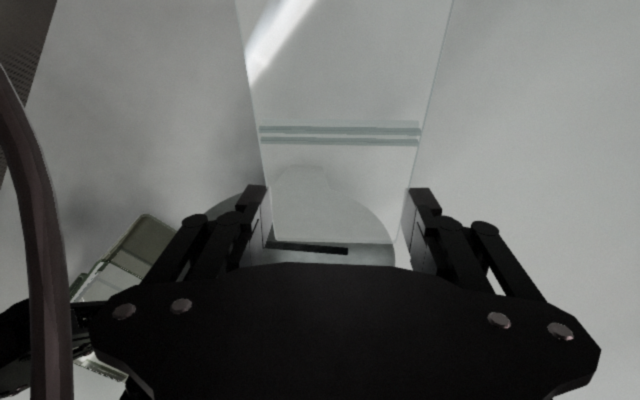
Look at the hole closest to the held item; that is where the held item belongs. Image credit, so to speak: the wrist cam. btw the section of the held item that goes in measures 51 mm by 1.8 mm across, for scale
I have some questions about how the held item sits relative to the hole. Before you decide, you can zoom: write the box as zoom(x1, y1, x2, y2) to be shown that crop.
zoom(190, 0, 550, 360)
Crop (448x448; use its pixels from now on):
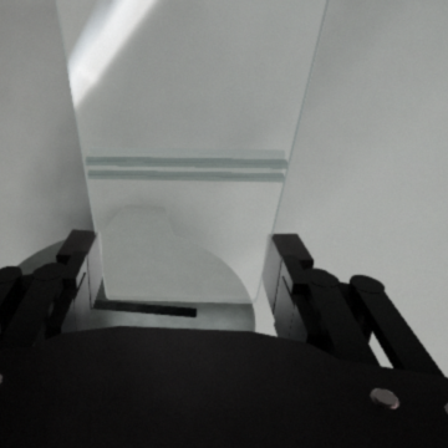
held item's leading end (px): (180, 300)
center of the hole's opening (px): (118, 306)
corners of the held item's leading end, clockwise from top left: (107, 295), (254, 300), (255, 304), (107, 300)
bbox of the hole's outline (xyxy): [41, 295, 197, 317]
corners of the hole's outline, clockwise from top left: (45, 295), (197, 308), (196, 317), (41, 304)
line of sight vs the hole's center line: 44 degrees
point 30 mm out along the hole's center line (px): (113, 236)
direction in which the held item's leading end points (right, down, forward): [0.01, 0.70, 0.72]
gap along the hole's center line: 2.5 mm
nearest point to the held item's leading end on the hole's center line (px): (118, 301)
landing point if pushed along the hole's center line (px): (180, 305)
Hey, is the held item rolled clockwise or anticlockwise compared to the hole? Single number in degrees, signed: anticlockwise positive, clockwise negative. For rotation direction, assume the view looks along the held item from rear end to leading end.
+4
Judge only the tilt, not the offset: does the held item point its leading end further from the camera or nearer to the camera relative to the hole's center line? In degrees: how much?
further, 7 degrees
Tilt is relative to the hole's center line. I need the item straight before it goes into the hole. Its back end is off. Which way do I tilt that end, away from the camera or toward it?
Away from the camera.
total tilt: 8 degrees
